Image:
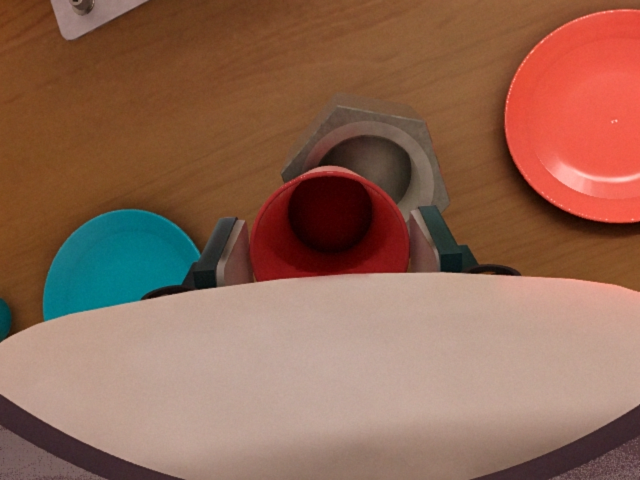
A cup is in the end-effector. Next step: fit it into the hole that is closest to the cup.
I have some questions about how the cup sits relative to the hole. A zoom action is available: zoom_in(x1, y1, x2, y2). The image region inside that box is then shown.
zoom_in(220, 50, 540, 370)
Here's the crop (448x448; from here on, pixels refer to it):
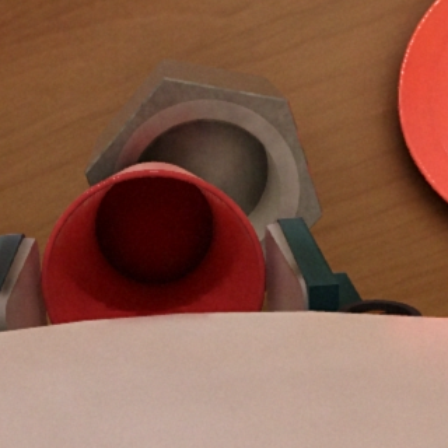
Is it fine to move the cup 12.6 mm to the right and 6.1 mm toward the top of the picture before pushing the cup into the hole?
Not yet. Tilt the cup's tail end 4.7 degrees toward the bottom of the picture, pivoting on its leading end. Then make that move, and guide it straight in.
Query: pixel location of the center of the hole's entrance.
(204,194)
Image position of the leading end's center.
(154,225)
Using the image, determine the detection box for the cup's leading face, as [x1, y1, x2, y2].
[90, 161, 217, 286]
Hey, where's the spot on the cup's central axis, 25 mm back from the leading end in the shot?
(153,247)
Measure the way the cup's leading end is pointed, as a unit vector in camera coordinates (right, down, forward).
[0.02, -0.24, 0.97]
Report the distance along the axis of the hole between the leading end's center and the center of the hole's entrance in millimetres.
Unclear when looking along the axis: probably 3 to 25 mm. A side view would settle it.
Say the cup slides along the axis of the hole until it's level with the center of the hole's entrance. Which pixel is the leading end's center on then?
(154,217)
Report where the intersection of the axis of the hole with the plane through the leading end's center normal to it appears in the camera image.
(206,201)
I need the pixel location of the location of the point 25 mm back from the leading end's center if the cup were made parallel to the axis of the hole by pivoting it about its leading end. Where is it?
(153,256)
